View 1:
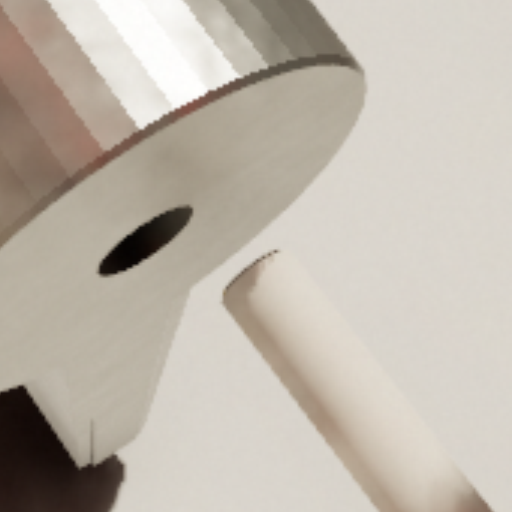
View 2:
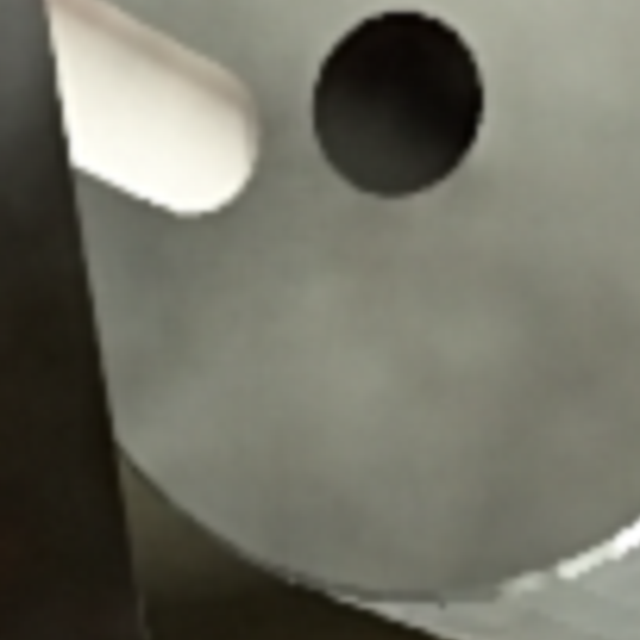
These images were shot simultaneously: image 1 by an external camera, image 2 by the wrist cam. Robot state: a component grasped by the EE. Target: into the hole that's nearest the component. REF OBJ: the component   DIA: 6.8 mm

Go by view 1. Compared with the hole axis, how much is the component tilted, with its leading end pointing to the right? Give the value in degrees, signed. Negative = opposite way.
-2

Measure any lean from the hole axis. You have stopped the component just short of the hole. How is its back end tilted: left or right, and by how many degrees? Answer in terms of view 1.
Right, 2°
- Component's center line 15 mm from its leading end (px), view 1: [369, 425]
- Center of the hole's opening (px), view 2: [395, 102]
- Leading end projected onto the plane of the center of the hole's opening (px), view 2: [260, 174]

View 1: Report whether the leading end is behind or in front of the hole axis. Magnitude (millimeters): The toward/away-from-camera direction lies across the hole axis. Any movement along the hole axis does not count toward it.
5.5 mm behind

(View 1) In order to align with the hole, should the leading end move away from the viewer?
No
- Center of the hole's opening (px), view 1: [145, 241]
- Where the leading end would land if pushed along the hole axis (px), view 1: [212, 217]
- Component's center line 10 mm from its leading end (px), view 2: [83, 81]

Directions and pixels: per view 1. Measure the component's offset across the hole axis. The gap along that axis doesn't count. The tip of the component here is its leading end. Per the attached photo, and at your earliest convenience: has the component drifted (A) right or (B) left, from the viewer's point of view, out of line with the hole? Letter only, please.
A

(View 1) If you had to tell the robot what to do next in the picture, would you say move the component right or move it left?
I'd say move it left.
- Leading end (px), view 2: [198, 139]

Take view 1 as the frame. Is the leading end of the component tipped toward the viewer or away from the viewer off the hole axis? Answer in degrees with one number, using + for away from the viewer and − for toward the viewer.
2
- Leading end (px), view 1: [253, 273]

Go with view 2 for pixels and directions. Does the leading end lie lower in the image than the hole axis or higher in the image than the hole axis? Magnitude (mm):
6.2 mm lower
